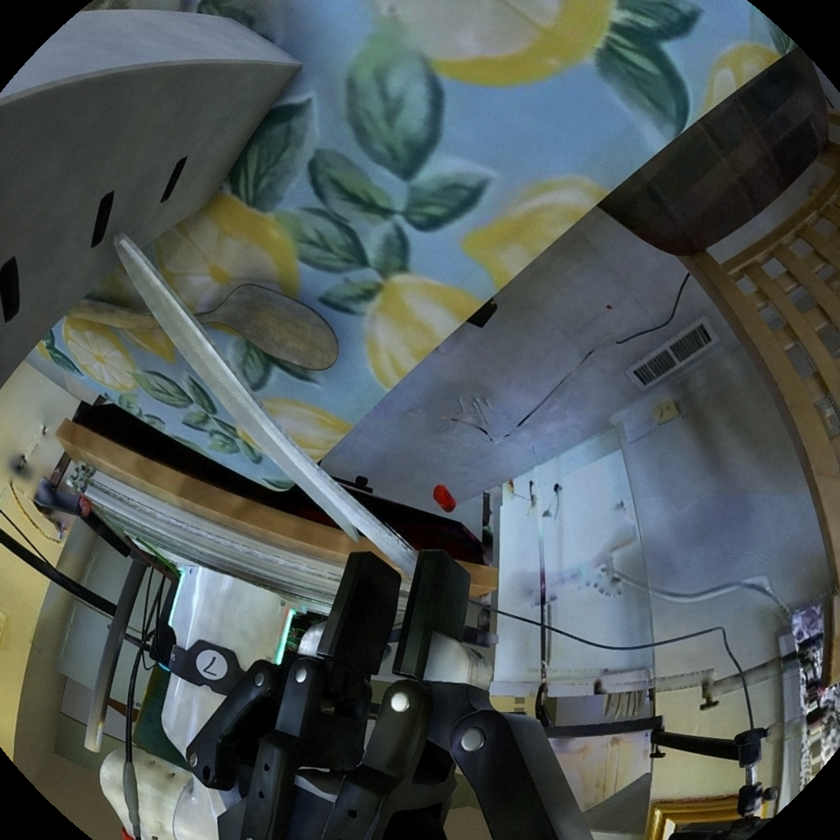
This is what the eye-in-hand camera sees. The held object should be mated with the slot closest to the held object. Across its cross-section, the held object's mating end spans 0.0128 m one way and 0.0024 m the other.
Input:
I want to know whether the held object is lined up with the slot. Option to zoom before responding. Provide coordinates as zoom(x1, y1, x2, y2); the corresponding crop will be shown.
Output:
zoom(10, 140, 220, 350)
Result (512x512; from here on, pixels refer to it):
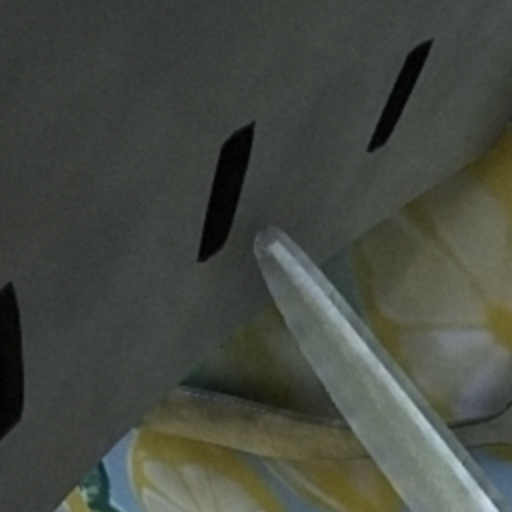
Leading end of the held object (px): [258, 233]
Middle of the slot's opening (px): [225, 194]
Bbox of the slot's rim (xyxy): [200, 130, 252, 257]
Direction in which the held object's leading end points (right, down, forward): [-0.55, -0.72, -0.43]
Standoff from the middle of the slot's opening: 0.003 m
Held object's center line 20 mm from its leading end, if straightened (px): [391, 335]

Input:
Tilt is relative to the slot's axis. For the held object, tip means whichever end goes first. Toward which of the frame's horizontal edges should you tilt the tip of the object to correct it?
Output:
Toward the bottom edge

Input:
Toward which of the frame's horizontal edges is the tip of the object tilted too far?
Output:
Toward the top edge

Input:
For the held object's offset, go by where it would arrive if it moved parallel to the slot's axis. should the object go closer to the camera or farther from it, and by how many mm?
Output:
closer to the camera, 7 mm

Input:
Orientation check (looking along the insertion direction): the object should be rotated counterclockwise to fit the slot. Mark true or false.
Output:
False

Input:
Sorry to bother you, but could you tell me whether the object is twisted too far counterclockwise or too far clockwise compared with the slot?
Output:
Counterclockwise

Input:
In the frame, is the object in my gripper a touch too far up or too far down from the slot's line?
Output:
down

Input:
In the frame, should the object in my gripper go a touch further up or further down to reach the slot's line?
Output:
up
